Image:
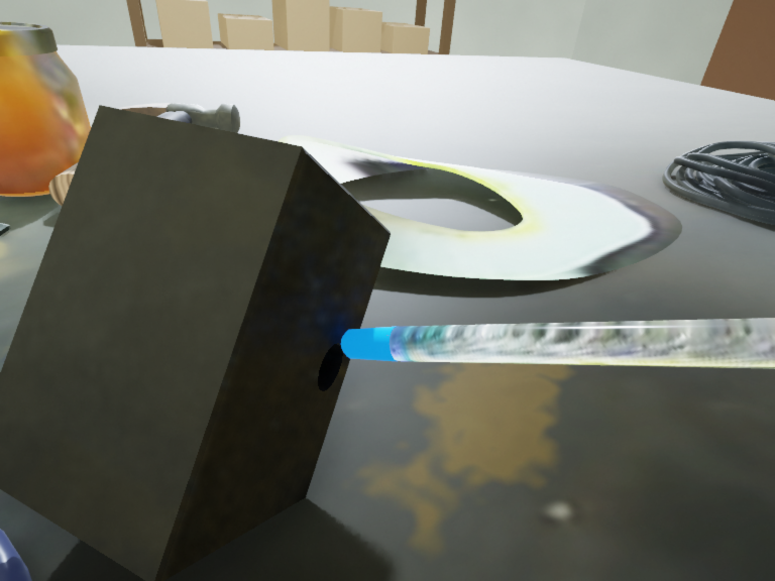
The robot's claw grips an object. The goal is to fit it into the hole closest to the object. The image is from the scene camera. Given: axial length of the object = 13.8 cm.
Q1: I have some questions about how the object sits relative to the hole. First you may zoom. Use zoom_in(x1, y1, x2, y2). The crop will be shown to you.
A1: zoom_in(300, 280, 470, 450)
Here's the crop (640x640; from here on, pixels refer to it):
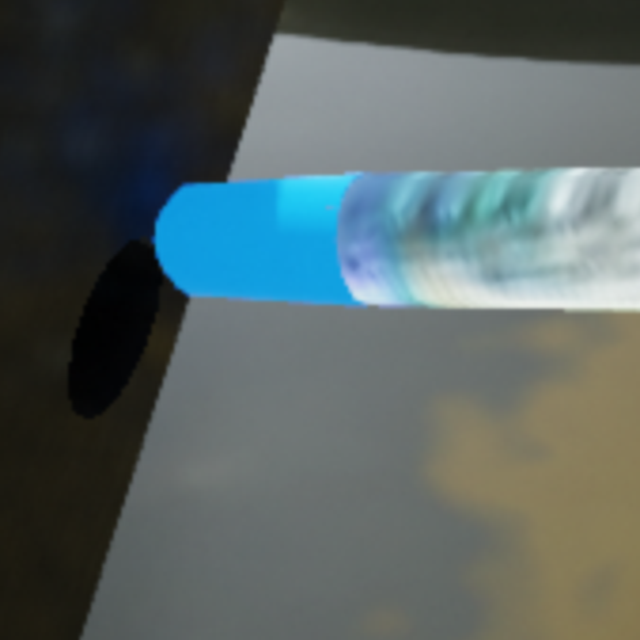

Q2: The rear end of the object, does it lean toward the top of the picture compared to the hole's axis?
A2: yes

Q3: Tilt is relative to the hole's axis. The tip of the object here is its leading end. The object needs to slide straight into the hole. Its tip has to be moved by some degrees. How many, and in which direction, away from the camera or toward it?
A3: 16 degrees, toward the camera.

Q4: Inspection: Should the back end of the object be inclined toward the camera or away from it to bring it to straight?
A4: The back end should be inclined 16° away from the camera.

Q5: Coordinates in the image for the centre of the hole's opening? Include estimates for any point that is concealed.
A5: (116, 328)

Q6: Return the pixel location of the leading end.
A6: (174, 239)

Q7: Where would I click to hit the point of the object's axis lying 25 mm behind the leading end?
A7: (511, 239)

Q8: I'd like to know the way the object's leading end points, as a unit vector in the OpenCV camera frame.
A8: [-0.87, 0.06, 0.50]

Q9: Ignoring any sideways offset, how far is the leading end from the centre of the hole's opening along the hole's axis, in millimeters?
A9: 2.2 mm

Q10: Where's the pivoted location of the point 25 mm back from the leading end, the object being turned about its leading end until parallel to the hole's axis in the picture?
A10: (520, 361)

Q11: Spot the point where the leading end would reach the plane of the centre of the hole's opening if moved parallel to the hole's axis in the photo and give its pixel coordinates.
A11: (146, 229)

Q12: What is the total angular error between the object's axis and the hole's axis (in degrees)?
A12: 22 degrees
